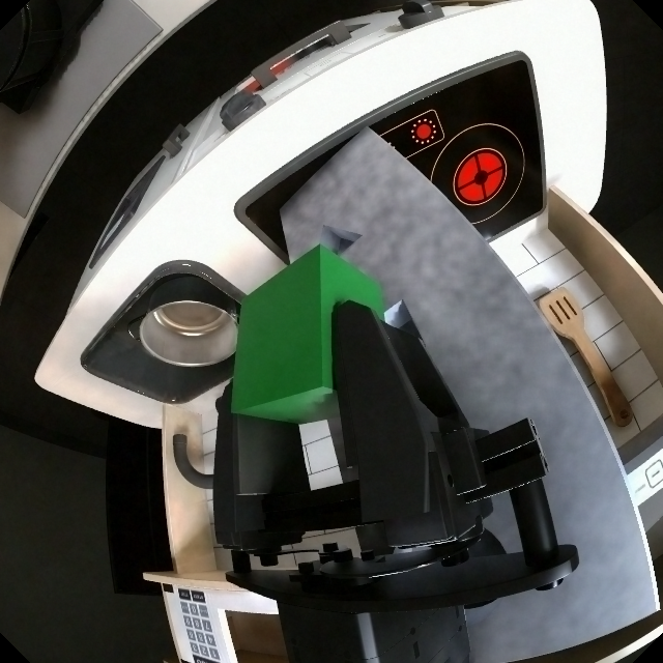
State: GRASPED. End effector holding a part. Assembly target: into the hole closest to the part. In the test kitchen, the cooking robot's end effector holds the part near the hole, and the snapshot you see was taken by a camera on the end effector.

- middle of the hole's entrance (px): (378, 372)
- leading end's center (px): (339, 358)
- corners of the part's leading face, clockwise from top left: (301, 325), (380, 285), (394, 404), (300, 424)
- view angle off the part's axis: 45°
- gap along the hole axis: 2.56 cm
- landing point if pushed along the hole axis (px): (383, 374)
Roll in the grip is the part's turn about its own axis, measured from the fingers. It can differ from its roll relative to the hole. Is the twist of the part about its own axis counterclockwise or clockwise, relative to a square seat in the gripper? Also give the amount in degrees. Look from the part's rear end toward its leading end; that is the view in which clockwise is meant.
clockwise, 10°
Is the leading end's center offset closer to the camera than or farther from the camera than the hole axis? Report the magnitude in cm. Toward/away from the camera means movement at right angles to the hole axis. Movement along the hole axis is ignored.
closer, 0.23 cm
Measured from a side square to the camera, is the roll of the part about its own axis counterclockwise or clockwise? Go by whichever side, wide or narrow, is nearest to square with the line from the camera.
counterclockwise
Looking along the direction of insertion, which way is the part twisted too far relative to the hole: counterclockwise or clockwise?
clockwise
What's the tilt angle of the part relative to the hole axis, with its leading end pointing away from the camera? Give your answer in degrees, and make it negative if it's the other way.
-1
